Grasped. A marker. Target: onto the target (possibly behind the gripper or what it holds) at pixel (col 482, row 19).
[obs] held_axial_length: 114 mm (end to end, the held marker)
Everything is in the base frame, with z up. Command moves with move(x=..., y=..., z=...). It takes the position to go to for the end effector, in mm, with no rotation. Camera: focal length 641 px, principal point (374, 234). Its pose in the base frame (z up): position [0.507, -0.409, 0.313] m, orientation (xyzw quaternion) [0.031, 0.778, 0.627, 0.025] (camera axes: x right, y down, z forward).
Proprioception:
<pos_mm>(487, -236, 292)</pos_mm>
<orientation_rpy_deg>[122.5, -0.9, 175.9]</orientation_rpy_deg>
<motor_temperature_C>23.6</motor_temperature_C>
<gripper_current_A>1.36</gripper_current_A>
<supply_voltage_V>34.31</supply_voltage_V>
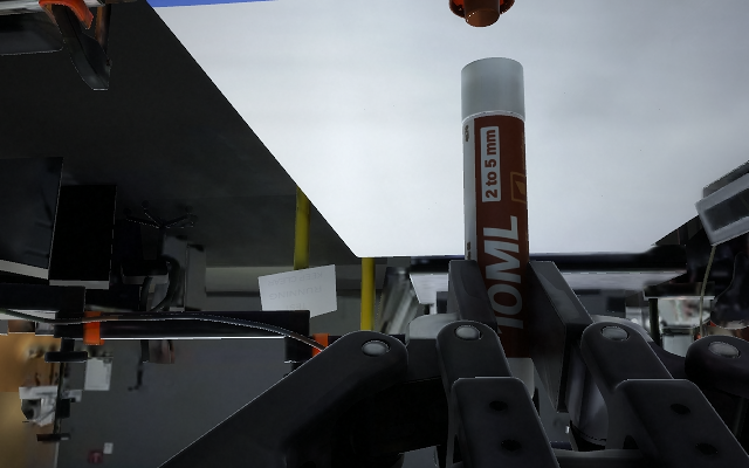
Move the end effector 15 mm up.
move(x=487, y=-236, z=307)
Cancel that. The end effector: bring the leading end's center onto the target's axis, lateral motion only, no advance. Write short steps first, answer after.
Now at (487, -236, 292)
Move by (2, -3, 0)
x: 487 + 2 = 489
y: -236 - 3 = -239
z: 292 + 0 = 292
Final answer: move(x=489, y=-239, z=292)
